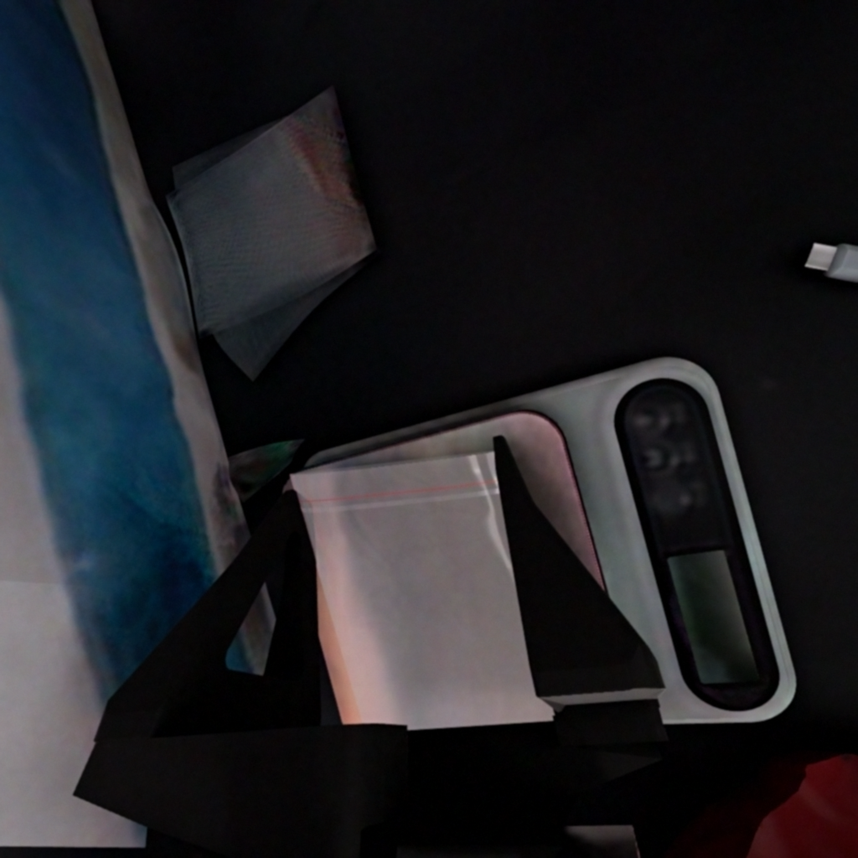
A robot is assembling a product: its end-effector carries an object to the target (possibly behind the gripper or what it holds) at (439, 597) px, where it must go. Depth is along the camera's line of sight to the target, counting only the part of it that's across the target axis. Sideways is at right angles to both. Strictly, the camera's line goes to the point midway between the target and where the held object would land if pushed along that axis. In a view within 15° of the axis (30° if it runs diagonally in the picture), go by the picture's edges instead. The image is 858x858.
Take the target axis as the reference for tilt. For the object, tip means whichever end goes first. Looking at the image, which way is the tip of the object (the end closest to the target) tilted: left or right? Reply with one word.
left
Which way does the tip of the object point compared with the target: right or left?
Left
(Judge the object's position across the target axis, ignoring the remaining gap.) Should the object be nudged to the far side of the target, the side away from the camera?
Yes
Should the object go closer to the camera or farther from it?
Farther
